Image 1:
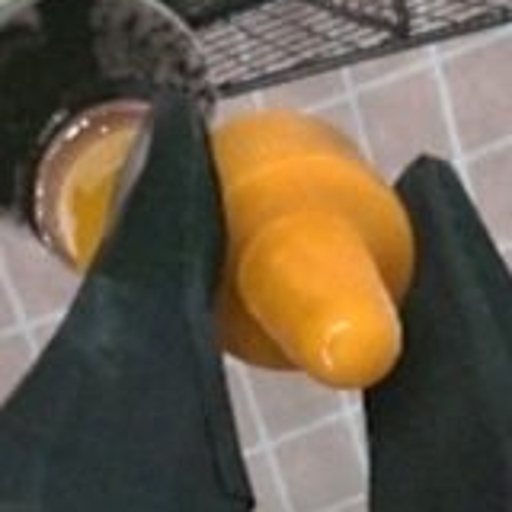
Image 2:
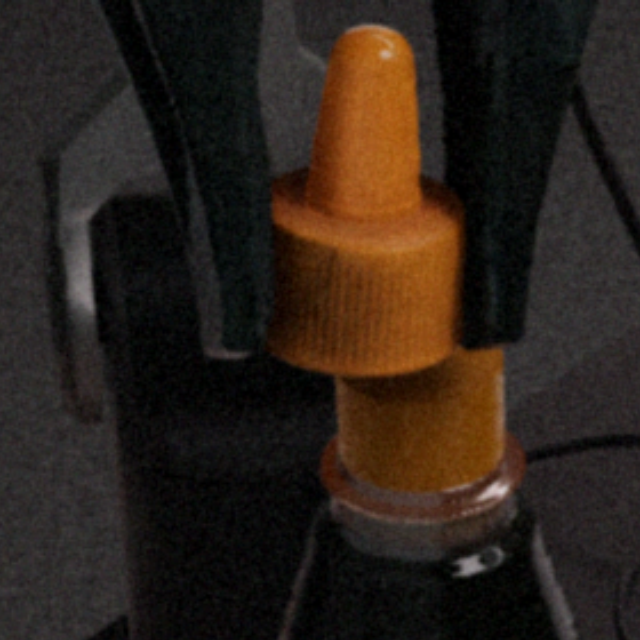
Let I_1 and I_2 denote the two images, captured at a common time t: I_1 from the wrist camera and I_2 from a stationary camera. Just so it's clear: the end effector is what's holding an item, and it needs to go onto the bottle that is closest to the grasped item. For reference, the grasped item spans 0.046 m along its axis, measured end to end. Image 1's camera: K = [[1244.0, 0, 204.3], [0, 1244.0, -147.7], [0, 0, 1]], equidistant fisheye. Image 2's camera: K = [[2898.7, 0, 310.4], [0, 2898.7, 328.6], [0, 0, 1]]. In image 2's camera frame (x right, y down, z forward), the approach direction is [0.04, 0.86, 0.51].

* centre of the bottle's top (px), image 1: (160, 236)
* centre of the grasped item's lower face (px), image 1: (270, 218)
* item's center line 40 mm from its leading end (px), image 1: (342, 335)
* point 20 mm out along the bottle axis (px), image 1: (193, 284)
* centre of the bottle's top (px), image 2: (418, 358)
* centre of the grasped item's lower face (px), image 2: (354, 326)
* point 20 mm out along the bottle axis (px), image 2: (415, 242)
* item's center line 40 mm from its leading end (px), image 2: (372, 70)
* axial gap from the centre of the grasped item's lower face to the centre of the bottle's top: 12.4 mm
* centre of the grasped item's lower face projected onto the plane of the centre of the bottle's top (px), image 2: (357, 398)
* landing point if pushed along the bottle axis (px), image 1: (245, 193)
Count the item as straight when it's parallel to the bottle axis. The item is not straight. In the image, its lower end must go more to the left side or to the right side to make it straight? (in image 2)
right
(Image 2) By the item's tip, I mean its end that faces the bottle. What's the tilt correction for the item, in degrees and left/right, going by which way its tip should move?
5.4° right
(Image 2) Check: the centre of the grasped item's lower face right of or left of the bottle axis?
left
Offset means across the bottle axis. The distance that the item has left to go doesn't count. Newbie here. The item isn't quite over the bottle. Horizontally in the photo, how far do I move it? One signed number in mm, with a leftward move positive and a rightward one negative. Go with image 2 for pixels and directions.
-9.3 mm
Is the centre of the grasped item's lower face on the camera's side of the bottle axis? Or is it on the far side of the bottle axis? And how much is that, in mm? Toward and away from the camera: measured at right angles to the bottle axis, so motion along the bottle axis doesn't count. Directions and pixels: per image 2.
camera's side, 10.7 mm
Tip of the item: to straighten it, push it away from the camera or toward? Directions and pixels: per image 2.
Away
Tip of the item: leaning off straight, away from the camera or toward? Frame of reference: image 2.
Toward
